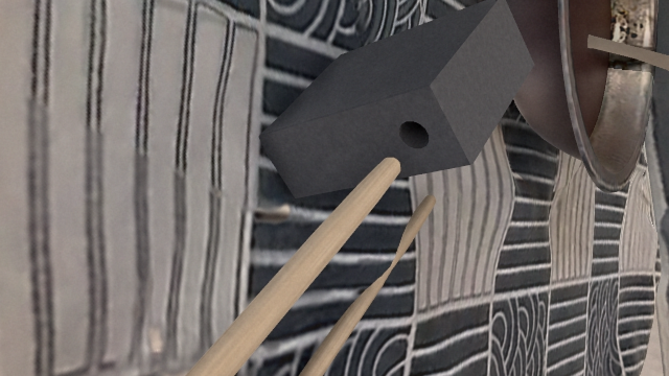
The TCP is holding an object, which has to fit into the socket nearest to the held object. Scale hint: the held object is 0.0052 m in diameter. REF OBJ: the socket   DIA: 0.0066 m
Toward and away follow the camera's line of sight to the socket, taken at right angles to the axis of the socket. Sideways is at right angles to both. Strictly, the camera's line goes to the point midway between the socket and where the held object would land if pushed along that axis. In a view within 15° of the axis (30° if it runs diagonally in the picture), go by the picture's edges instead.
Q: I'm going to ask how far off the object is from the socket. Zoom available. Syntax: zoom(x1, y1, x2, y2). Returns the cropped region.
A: zoom(320, 100, 480, 260)
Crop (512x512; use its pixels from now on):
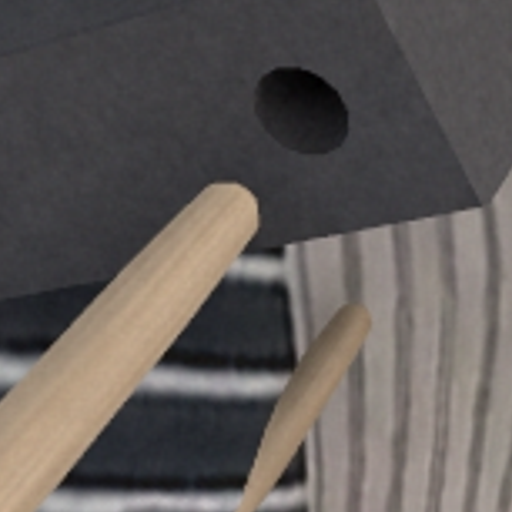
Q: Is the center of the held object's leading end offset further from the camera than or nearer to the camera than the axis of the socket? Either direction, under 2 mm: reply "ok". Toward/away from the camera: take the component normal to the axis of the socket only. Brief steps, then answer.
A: Leading end at (237, 202), socket at (300, 111)
Gap along the axis ≈ 9.2 mm
Pushed straight in, it lands at (300, 118)
Its miss has a component of 6.2 px further from the camera
Scale that way ≈ 11.91 px/mm
Offset = 6.2 / 11.91 = 0.5 mm
Final answer: ok
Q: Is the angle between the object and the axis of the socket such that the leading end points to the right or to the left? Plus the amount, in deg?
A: 3° right
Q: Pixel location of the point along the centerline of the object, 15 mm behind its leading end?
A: (111, 347)
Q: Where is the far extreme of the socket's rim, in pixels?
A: (277, 142)
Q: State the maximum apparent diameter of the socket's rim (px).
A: 104
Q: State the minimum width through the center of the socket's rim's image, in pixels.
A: 77
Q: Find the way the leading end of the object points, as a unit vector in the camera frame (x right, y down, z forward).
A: [0.52, -0.56, 0.64]
